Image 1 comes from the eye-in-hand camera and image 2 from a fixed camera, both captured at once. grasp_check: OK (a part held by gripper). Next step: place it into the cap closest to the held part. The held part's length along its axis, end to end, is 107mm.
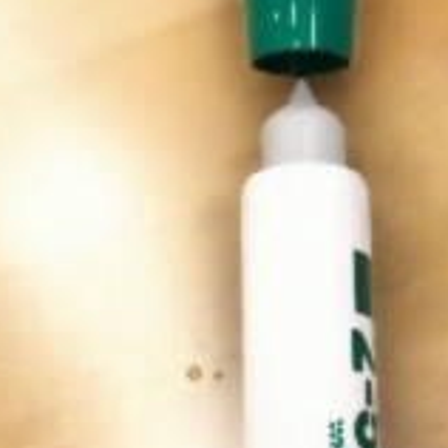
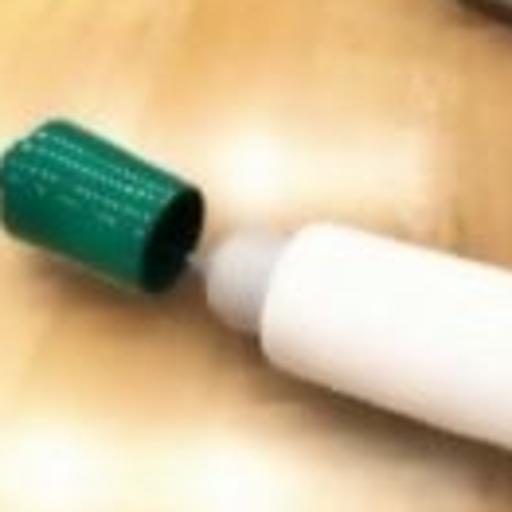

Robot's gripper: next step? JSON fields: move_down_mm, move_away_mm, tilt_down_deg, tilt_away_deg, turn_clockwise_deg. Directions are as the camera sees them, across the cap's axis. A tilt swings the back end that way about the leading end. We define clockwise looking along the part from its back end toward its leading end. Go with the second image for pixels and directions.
{"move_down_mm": -1.1, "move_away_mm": -1.4, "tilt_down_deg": 6, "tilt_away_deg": 7, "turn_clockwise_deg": 0}
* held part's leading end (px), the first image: (301, 81)
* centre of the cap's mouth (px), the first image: (301, 63)
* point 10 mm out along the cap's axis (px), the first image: (302, 132)
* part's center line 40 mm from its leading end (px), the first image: (309, 356)
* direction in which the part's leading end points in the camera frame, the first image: [-0.02, -0.95, 0.31]
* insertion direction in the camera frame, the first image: [-0.01, -0.99, 0.15]
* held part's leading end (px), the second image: (188, 258)
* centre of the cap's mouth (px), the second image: (173, 242)
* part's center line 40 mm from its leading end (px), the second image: (495, 355)
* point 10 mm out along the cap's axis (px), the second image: (242, 273)
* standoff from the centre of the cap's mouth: 2 mm
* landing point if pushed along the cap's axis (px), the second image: (174, 251)
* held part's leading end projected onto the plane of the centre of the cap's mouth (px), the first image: (301, 66)
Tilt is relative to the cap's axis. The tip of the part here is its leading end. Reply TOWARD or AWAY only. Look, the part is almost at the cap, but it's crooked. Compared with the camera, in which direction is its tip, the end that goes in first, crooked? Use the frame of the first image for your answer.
AWAY
